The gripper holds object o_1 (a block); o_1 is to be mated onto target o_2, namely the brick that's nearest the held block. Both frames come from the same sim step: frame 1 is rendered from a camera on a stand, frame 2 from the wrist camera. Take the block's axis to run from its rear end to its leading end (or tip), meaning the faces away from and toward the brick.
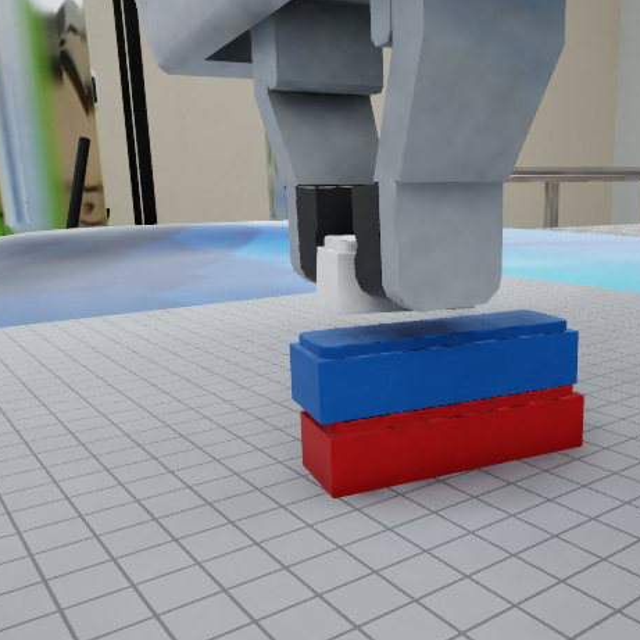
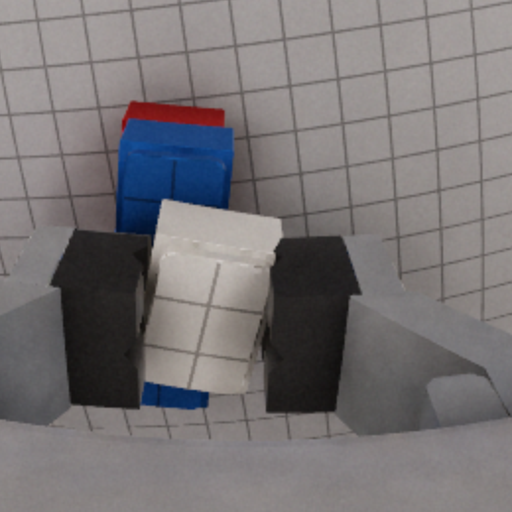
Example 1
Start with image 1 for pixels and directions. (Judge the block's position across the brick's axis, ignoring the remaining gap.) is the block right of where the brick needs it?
no
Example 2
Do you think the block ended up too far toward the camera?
No
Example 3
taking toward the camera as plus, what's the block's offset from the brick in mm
-2.5 mm
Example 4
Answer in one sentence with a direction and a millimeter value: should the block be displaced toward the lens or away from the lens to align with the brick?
It should be displaced 2.5 mm toward the lens.
